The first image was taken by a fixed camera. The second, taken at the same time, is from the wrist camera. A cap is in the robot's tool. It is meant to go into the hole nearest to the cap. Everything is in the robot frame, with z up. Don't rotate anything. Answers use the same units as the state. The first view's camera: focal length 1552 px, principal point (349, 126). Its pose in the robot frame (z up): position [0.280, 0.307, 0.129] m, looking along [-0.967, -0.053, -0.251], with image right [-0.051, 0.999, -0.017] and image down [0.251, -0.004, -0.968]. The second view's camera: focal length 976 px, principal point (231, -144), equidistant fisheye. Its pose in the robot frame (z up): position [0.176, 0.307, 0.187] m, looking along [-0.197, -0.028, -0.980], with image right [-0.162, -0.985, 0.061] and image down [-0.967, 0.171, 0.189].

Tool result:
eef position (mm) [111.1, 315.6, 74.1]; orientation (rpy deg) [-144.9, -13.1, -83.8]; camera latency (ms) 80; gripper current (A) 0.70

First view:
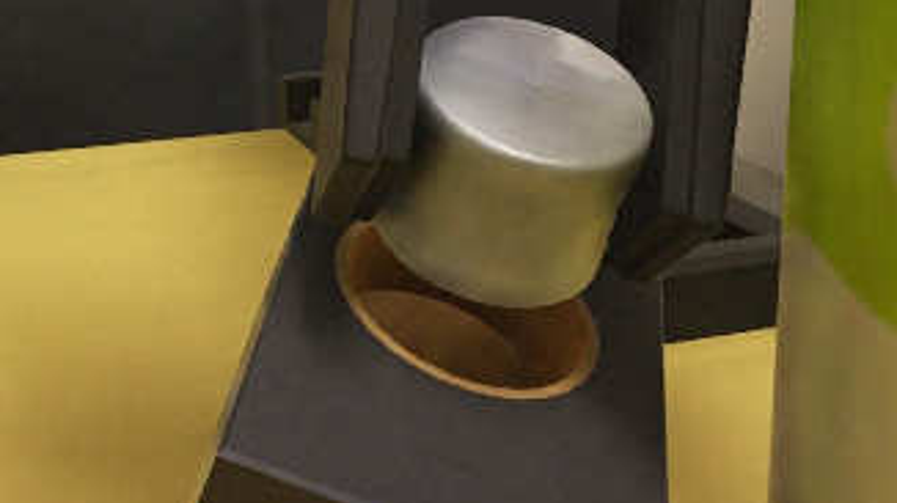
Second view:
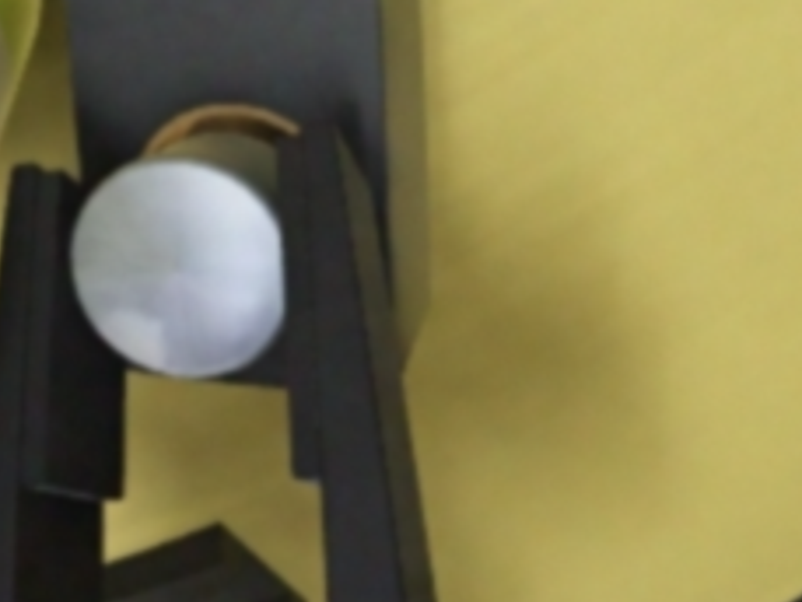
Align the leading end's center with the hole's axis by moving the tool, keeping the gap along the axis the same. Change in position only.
[-1.6, 2.3, -0.4]
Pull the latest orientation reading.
[-144.9, -13.1, -83.8]
